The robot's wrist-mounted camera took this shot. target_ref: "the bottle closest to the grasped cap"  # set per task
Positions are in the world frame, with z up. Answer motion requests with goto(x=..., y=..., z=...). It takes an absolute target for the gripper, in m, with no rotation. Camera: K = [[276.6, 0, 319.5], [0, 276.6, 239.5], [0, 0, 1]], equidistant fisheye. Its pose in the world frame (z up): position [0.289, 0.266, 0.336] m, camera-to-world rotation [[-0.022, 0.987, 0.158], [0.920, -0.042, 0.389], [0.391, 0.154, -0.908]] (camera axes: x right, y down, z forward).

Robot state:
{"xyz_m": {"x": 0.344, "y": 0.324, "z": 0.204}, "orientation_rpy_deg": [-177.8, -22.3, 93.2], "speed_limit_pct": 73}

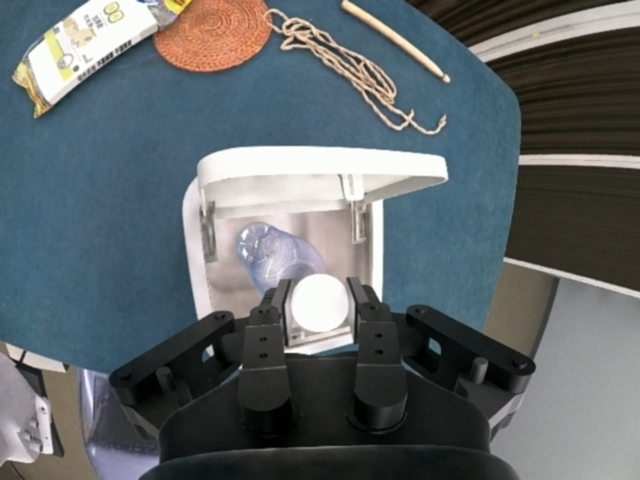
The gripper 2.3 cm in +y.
goto(x=0.344, y=0.347, z=0.204)
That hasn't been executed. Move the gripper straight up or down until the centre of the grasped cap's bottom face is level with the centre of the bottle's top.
goto(x=0.344, y=0.324, z=0.169)
